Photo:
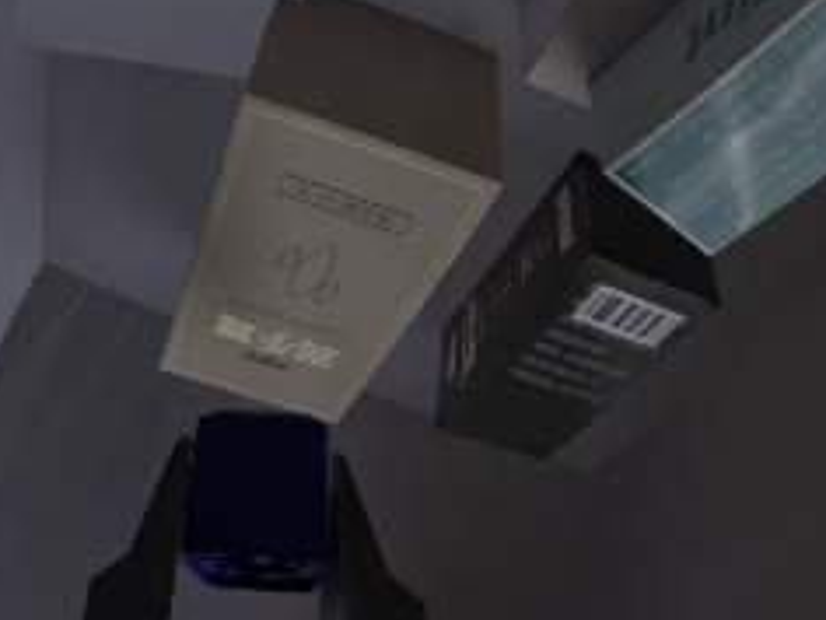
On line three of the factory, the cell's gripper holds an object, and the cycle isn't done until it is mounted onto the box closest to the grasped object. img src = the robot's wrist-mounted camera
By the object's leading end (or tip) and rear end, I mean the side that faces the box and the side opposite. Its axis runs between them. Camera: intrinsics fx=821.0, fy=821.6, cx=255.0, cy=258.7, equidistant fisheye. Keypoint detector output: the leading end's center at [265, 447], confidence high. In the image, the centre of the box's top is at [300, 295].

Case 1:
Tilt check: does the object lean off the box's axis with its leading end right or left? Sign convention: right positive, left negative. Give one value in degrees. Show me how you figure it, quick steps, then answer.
Leading end at [265, 447]
20 mm back along its center line: [258, 551]
If it were straight, that would be at [244, 543]
The difference has a component of 15.6 px right
At about 5.58 px/mm, that's 15.6 / 5.58 = 2.8 mm
Its rear end leans asin(2.8 / 20) = 8° that way, so its leading end points left
Answer: -8
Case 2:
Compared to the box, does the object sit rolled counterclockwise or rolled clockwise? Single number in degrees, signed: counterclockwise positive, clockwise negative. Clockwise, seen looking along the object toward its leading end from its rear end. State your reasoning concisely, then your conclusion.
Across its leading end, its midline runs from [204, 443] to [327, 451]
Matched to the box, that would run from [205, 439] to [324, 455]
So it's rolled about 15° counterclockwise
Answer: 15
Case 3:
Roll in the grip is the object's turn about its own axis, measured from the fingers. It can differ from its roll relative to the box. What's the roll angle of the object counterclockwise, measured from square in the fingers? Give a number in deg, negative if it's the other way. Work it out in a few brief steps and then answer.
Across its leading end, its midline runs from [204, 443] to [327, 451]
Square in the fingers, that would run from [204, 441] to [326, 453]
So it's rolled about 7° counterclockwise
Answer: 7
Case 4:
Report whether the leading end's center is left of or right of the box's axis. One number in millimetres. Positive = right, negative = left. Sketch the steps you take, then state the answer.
Leading end at [265, 447], box at [300, 295]
Gap along the axis ≈ 37.6 mm
Pushed straight on, it lands at [299, 296]
Its miss has a component of 0.8 px left
Scale that way ≈ 4.64 px/mm
Offset = 0.8 / 4.64 = 0.2 mm
Answer: -0.2
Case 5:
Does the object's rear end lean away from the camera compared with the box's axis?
Yes
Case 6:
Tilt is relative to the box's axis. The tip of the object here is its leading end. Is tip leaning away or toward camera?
toward
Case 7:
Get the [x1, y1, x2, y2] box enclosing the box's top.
[156, 94, 506, 425]
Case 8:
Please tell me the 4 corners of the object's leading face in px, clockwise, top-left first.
[191, 403], [334, 411], [322, 480], [214, 474]
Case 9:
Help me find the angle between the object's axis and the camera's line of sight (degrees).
74
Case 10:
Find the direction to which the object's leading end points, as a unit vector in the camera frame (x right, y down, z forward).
[0.07, -0.87, 0.49]
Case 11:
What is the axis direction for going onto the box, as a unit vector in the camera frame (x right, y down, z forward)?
[0.20, -0.73, 0.65]
